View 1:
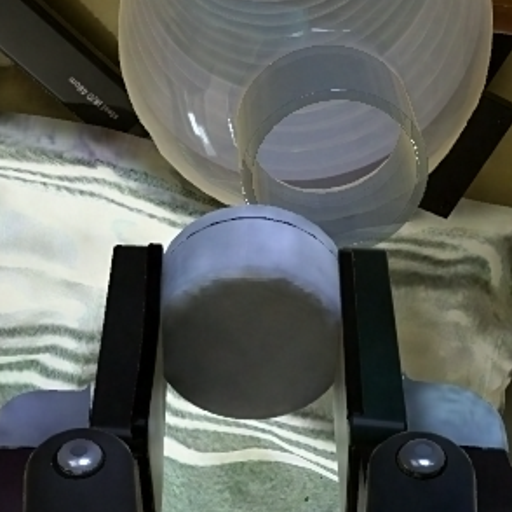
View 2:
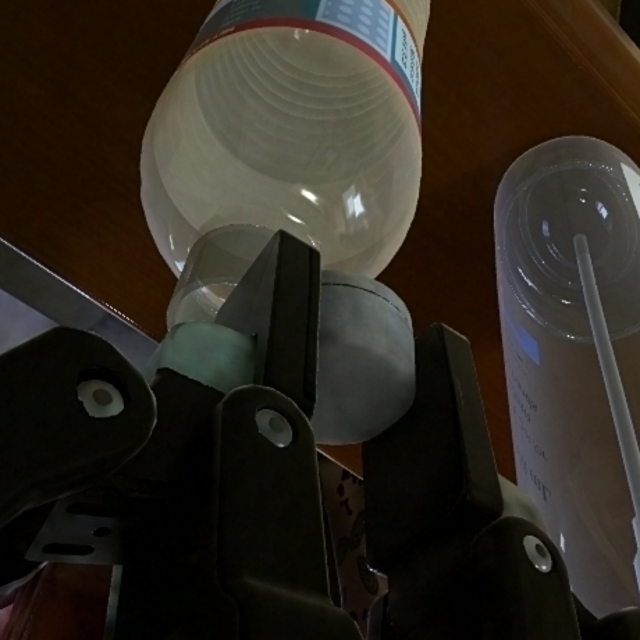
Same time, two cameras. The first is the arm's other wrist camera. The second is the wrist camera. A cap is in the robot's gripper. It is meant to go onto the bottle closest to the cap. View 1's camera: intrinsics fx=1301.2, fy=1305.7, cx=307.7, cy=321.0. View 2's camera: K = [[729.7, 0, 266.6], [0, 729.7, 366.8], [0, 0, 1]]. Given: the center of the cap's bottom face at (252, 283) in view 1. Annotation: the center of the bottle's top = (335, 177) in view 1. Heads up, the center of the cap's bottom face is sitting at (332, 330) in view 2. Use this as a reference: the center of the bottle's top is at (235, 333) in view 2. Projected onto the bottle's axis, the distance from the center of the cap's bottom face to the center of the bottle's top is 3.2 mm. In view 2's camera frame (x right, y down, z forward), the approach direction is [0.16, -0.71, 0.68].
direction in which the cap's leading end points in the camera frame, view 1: [-0.02, -0.58, 0.81]
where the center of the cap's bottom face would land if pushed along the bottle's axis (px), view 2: (334, 317)
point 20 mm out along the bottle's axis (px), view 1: (350, 251)
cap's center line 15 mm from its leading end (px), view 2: (329, 395)
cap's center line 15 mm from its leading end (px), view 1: (250, 347)
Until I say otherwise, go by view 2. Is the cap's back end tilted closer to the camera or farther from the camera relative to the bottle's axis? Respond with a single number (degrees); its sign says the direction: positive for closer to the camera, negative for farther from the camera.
0.8
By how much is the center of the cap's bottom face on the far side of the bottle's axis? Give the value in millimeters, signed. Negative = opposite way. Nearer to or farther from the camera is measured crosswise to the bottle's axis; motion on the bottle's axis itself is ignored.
-9
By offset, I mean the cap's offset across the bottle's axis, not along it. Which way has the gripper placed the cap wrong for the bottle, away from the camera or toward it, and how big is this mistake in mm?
Toward the camera, 9 mm.
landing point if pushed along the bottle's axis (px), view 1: (251, 271)
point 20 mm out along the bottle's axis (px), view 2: (211, 416)
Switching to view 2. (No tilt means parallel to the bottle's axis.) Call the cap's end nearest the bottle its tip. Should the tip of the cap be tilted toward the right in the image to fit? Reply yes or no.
yes
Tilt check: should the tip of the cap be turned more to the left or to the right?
right
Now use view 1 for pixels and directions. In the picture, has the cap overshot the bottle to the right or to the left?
It has overshot to the left.
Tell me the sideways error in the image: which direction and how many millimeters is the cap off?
Left, 14 mm
